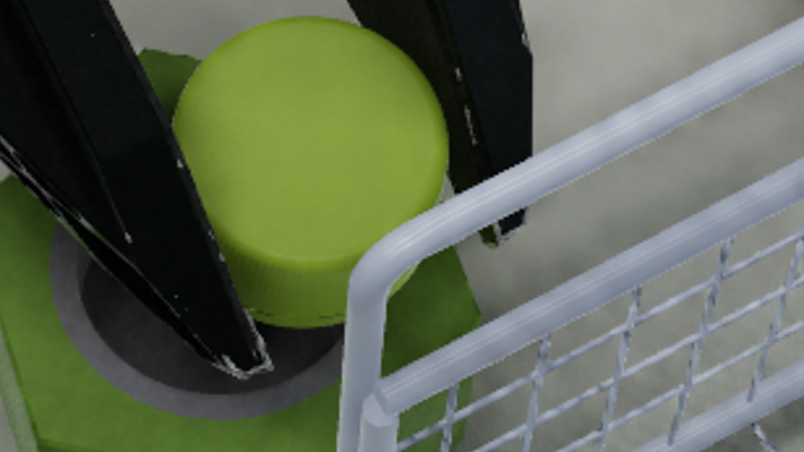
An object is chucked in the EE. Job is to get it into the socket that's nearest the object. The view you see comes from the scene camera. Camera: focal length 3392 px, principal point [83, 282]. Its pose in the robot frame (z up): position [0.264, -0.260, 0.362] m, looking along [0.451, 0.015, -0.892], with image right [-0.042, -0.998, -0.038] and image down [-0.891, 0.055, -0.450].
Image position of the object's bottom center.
[298, 201]
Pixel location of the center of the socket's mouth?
[220, 263]
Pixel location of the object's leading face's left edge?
[163, 196]
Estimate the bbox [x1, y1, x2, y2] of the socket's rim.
[76, 136, 365, 394]
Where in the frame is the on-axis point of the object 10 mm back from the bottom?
[305, 167]
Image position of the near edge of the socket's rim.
[217, 394]
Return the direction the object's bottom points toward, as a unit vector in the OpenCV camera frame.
[-0.01, 0.33, 0.94]
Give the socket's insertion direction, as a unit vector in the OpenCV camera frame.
[0.04, 0.45, 0.89]
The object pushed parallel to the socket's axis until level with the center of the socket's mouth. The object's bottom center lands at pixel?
[297, 222]
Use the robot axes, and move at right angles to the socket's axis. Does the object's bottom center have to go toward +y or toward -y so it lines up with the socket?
+y
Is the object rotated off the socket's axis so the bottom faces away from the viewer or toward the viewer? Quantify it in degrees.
7° away
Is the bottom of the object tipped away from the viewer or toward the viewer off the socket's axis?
Away
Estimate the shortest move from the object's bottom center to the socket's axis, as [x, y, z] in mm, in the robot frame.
[-4.5, 8.7, 0.0]
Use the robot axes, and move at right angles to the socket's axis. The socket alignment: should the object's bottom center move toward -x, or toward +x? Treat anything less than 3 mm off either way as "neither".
-x
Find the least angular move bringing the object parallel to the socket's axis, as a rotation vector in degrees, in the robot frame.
[-2, 7, 0]
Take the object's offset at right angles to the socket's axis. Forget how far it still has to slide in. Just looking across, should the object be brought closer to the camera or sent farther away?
closer
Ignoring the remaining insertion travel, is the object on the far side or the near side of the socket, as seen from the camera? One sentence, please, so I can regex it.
It is on the far side.
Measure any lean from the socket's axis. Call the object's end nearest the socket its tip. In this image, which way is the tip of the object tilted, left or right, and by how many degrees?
Left, 3 degrees
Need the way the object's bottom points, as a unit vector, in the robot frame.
[0.13, 0.04, -0.99]
